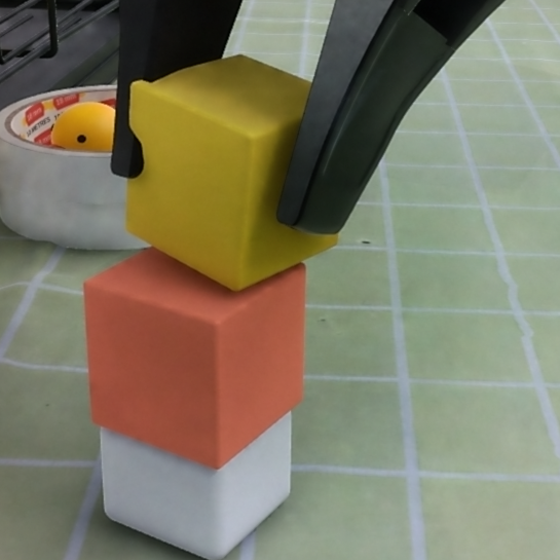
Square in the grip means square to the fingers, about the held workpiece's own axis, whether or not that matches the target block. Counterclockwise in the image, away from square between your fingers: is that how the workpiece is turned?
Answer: No
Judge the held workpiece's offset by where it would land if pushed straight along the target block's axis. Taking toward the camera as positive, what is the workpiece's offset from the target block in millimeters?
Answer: -10 mm
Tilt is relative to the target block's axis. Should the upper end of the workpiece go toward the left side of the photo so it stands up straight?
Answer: Yes
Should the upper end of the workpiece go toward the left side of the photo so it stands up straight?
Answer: Yes
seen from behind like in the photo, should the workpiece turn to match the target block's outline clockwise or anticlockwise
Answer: anticlockwise
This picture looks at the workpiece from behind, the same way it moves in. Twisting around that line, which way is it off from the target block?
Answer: Clockwise.
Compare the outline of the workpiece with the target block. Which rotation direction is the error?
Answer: Clockwise
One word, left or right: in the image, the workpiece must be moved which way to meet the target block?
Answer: left
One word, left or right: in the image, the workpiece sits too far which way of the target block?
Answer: right
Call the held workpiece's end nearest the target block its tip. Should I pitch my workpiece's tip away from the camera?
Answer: No.
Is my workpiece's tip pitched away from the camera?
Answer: Yes.
